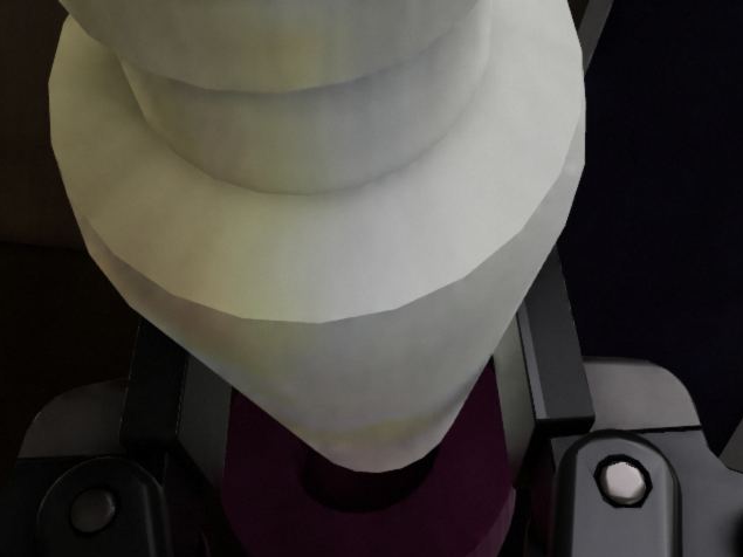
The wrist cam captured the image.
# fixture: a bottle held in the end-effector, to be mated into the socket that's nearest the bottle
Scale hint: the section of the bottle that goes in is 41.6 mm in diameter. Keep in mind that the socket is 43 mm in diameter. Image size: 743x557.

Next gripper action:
Tilt the bottle's back end 22° away from the viewer, pivoting on its leading end. Move the bottle 7.2 mm to the left and 4.2 mm away from the viewer. Then guide it straight in.
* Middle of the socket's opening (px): (363, 438)
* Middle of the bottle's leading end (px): (375, 385)
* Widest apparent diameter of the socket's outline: 155 px
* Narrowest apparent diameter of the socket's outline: 136 px
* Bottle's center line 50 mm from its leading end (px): (368, 337)
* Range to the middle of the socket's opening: 20.7 cm
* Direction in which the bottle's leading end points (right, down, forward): [0.03, 0.31, 0.95]
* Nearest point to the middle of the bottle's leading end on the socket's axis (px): (343, 380)
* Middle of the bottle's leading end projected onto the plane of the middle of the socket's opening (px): (391, 443)
